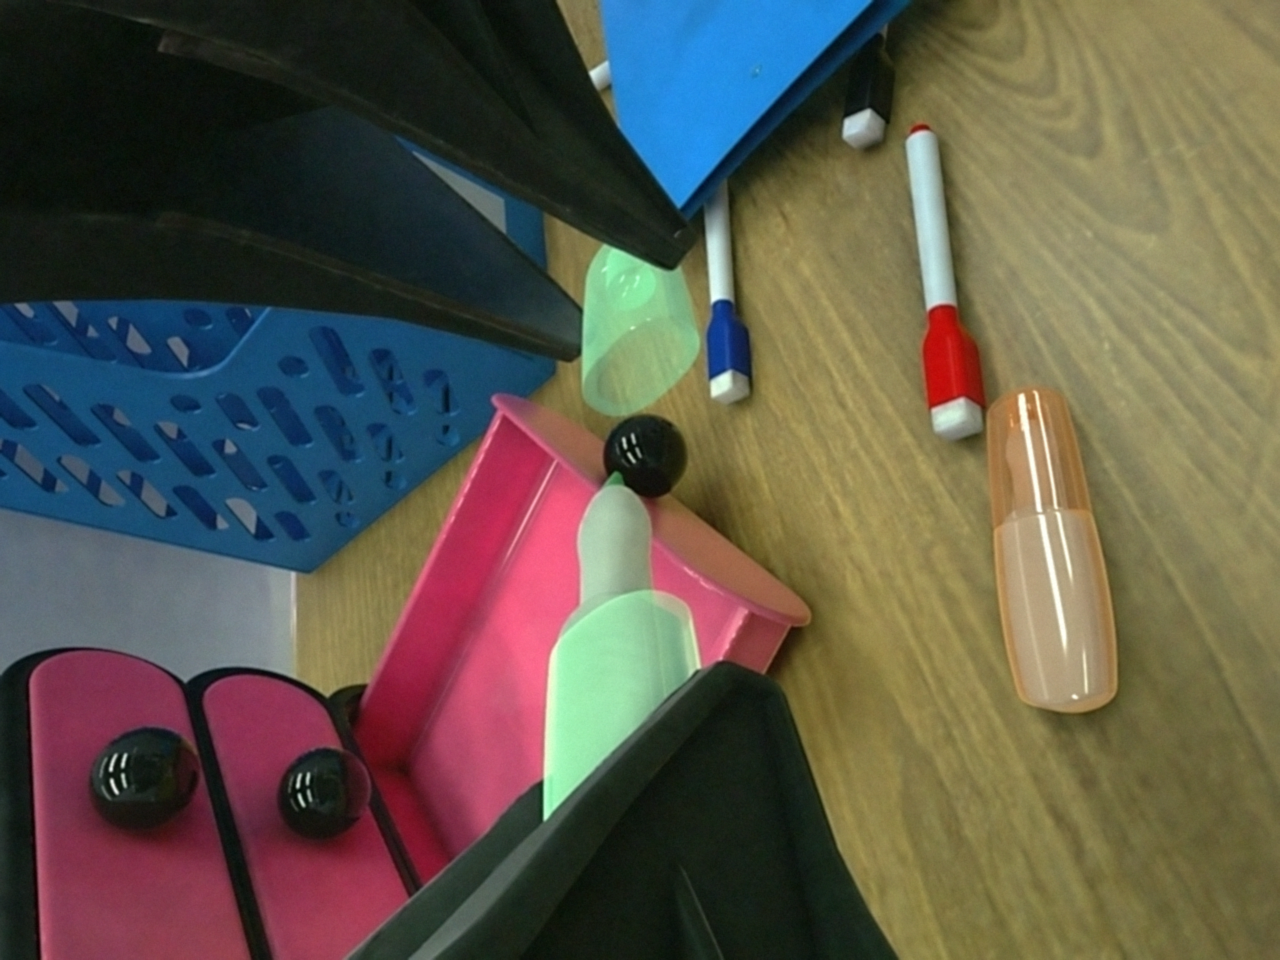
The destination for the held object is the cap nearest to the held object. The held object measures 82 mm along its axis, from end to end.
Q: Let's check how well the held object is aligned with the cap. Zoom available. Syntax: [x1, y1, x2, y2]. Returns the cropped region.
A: [300, 260, 730, 690]
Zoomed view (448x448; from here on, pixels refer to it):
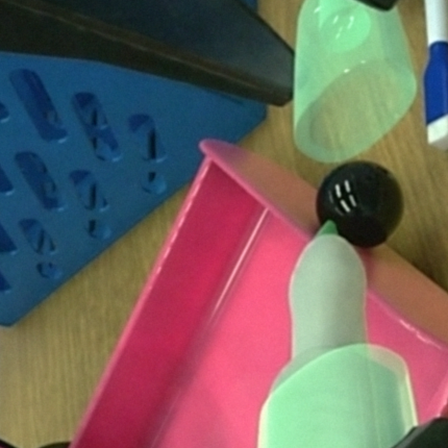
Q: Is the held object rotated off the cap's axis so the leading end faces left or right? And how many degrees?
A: 1° right
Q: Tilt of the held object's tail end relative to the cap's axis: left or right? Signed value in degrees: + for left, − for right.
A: 1
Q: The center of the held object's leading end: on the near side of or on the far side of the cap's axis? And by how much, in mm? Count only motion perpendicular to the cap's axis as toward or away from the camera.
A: 9.1 mm to the far side
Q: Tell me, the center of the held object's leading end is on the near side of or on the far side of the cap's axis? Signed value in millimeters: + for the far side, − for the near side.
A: 9.1
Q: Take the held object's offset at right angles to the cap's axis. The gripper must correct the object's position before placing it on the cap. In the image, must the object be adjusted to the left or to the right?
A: To the right
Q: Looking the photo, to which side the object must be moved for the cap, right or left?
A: Right
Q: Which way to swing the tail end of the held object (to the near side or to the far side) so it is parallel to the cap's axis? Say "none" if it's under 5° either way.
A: none
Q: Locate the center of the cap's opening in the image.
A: [354, 113]
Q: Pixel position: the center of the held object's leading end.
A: [324, 227]
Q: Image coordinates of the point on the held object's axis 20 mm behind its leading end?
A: [328, 320]
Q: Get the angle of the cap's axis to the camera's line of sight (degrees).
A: 39
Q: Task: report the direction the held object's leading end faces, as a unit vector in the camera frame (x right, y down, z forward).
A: [-0.05, -0.71, 0.70]
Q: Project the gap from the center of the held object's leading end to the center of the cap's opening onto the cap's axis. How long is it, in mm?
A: 17.6 mm
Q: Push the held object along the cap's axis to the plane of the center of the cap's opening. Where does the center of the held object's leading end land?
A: [319, 157]
